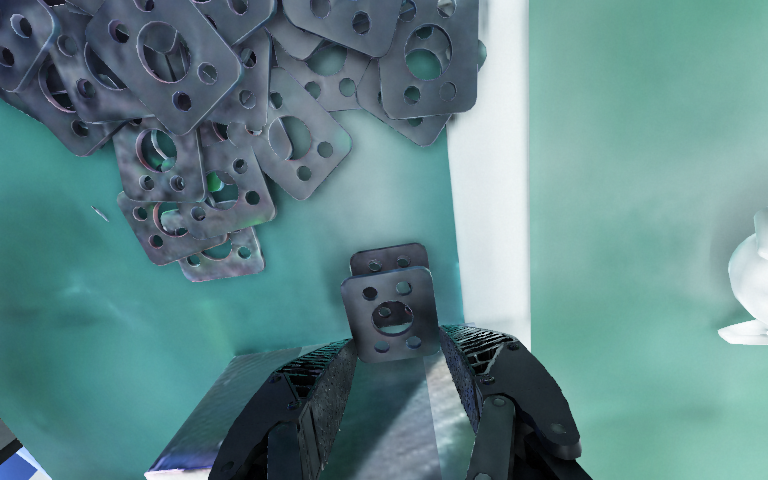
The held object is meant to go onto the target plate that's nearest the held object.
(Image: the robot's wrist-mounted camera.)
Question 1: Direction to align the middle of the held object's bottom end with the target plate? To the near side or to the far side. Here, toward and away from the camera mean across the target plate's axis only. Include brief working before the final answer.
Leading end at (392, 316), target plate at (393, 288)
Gap along the axis ≈ 27.9 mm
Pushed straight on, it lands at (392, 292)
Its miss has a component of 4.0 px to the far side
Scale that way ≈ 1.3 px/mm
Offset = 4.0 / 1.3 = 3.1 mm
Answer: near side
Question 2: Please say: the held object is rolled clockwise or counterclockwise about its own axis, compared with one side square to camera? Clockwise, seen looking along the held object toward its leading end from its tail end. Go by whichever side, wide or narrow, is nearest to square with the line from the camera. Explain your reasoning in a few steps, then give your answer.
Across its leading end, its midline runs from (349, 322) to (436, 309)
Square to the camera, that would run from (348, 317) to (436, 315)
So it's rolled about 9° counterclockwise
Answer: counterclockwise
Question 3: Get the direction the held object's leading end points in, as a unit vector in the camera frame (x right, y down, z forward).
[0.02, -0.31, 0.95]
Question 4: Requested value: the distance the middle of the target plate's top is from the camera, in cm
18.5 cm
